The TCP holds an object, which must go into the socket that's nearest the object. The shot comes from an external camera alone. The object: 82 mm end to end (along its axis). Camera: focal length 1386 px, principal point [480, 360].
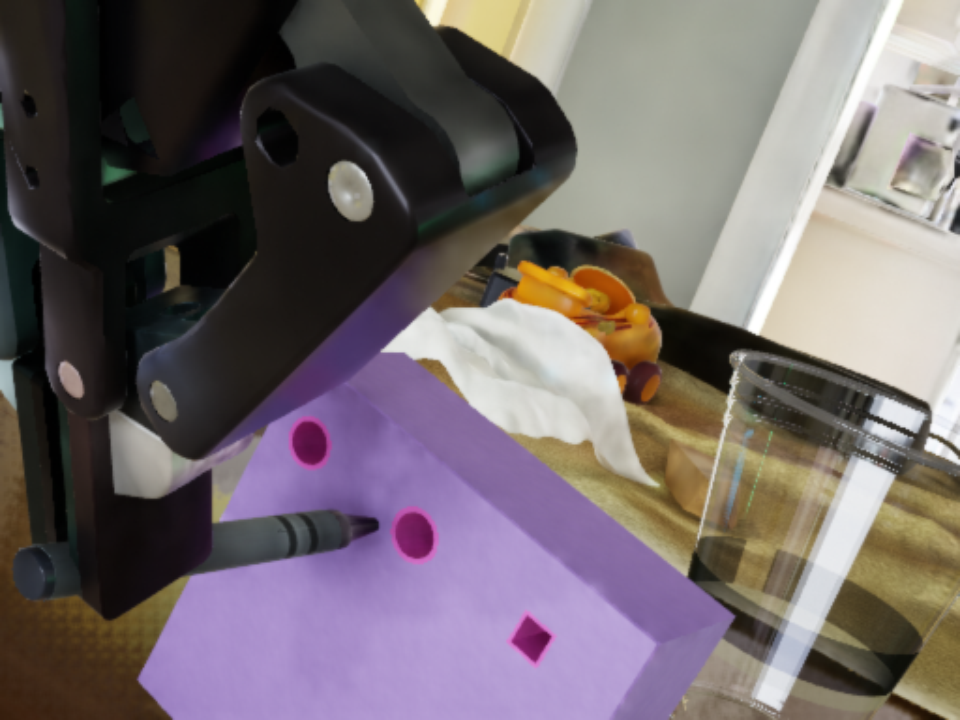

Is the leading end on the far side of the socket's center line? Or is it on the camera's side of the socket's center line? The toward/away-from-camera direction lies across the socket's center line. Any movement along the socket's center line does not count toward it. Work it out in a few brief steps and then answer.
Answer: Leading end at [375, 524], socket at [414, 536]
Gap along the axis ≈ 0.2 mm
Pushed straight in, it lands at [376, 524]
Its miss has a component of 36.3 px away from the camera
Scale that way ≈ 4.25 px/mm
Offset = 36.3 / 4.25 = 8.5 mm
Final answer: far side
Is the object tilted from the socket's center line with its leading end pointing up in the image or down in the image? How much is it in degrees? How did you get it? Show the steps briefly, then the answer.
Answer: Leading end at [375, 524]
50 mm back along its center line: [185, 554]
If it were straight, that would be at [190, 550]
The difference has a component of 3.8 px down in the image
At about 6.22 px/mm, that's 3.8 / 6.22 = 0.6 mm
Its tail end leans asin(0.6 / 50) = 1° that way, so its leading end points up in the image
Final answer: up, 1°
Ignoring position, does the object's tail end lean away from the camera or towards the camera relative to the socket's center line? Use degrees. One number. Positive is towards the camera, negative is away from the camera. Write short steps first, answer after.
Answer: If it were straight, the object would be seen about 37° from end-on
It's seen about 38° from end-on
Its tail end leans 38 - 37 = 1° away from the camera, so its leading end points towards the camera
Final answer: -1
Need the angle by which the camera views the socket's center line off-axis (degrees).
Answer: 36°
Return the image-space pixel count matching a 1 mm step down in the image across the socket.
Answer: 5.3
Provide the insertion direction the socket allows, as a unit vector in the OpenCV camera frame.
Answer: [0.54, 0.02, 0.84]
